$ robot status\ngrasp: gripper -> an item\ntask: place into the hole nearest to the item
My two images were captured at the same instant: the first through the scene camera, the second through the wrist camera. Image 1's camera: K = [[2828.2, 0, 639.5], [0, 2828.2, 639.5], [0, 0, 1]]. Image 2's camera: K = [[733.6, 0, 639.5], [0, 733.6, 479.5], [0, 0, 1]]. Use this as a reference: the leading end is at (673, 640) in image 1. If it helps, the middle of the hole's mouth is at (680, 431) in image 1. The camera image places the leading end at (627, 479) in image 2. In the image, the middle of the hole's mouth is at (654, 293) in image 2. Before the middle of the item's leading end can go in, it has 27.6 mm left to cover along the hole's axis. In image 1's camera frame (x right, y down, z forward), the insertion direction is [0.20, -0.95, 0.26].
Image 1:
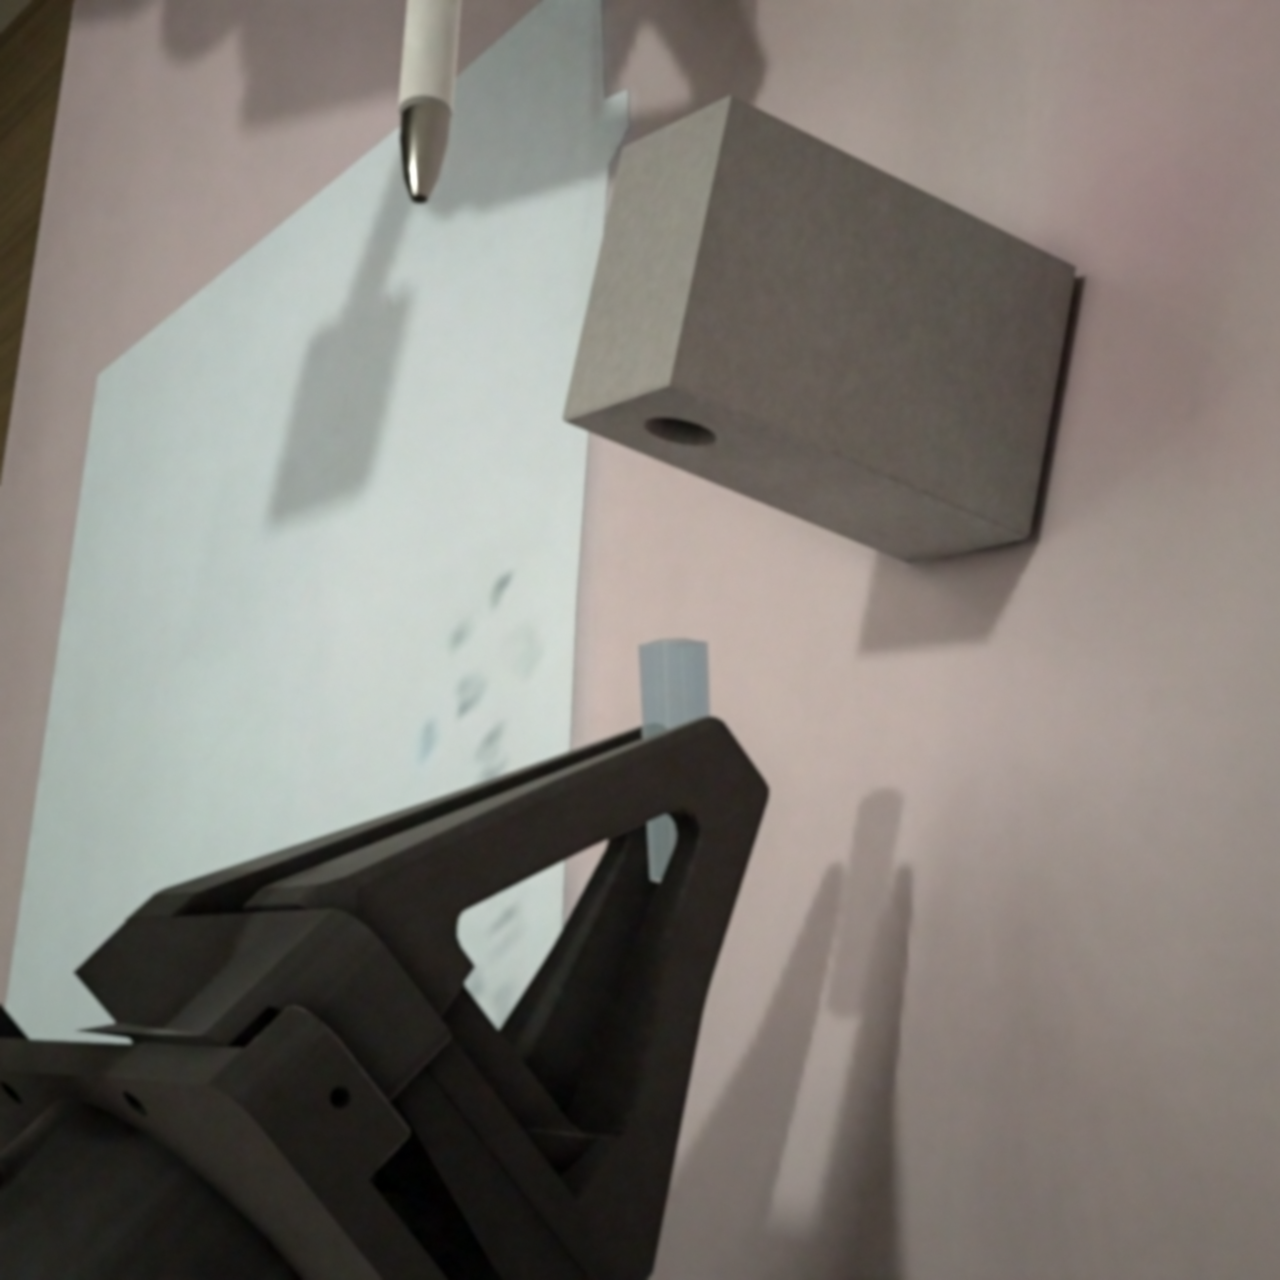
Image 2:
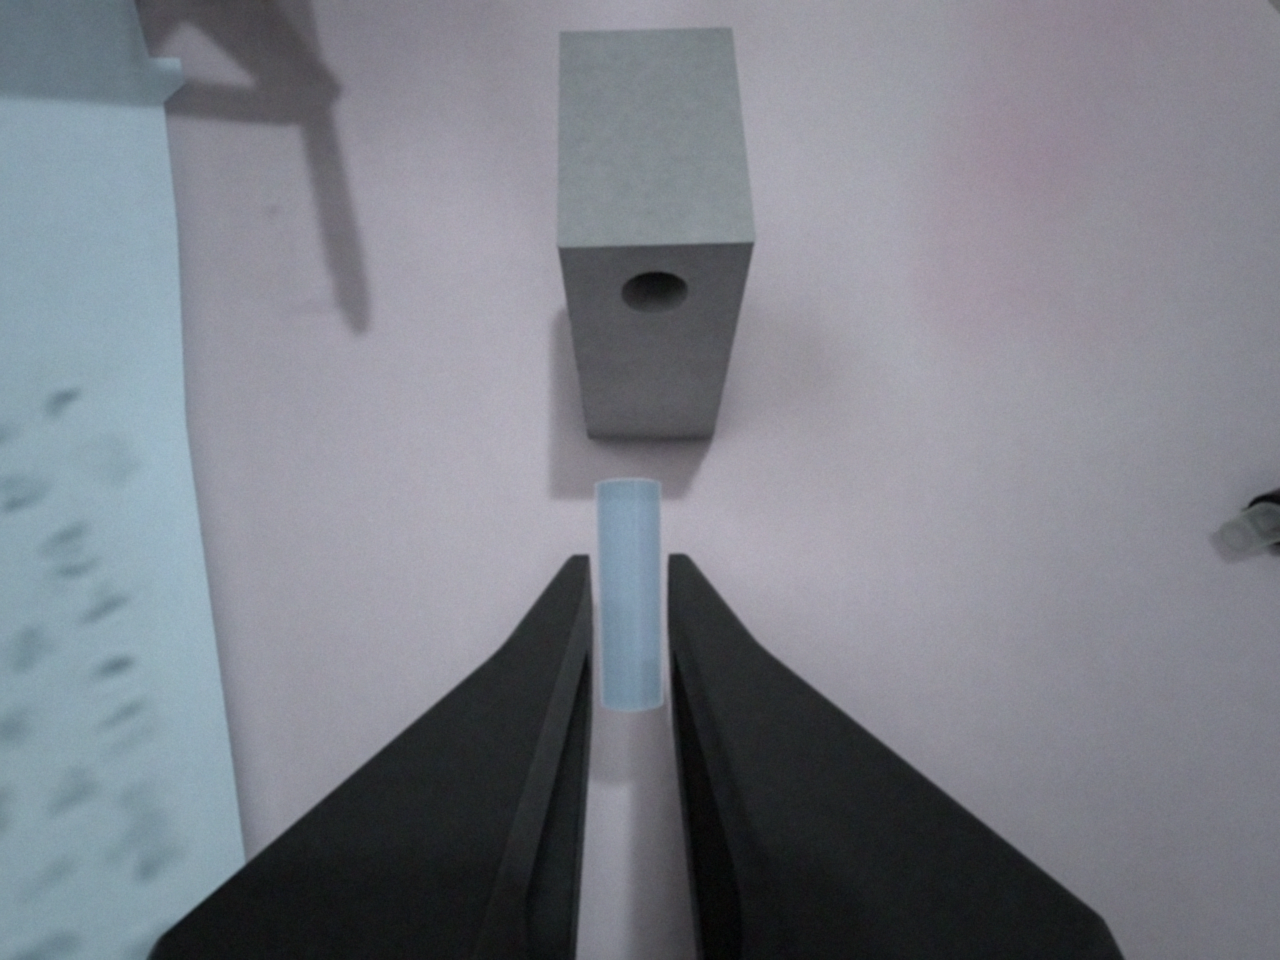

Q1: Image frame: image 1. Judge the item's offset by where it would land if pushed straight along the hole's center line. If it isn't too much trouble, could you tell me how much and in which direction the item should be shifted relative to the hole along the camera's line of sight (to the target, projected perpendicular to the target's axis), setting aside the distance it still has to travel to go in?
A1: 8.9 mm toward the camera
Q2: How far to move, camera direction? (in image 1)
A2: 8.9 mm toward the camera.
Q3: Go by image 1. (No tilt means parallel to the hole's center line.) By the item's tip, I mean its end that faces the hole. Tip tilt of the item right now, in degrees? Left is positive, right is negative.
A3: +14°
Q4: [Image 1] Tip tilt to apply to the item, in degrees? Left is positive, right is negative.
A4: -14°
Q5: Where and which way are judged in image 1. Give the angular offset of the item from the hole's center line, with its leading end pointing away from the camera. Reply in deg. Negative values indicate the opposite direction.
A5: -9
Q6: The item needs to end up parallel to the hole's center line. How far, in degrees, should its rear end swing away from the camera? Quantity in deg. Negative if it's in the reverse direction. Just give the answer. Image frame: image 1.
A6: -9
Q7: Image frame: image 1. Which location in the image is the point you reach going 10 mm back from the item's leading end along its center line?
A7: (676, 711)
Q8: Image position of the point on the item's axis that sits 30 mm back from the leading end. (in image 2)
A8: (631, 679)
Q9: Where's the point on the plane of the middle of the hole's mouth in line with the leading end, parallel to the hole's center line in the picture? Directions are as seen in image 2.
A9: (623, 326)
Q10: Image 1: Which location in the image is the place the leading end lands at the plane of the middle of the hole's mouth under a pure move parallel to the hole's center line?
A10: (710, 458)
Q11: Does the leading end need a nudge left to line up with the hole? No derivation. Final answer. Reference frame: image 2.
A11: no
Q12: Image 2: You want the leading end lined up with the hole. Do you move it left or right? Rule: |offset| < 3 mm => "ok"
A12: right
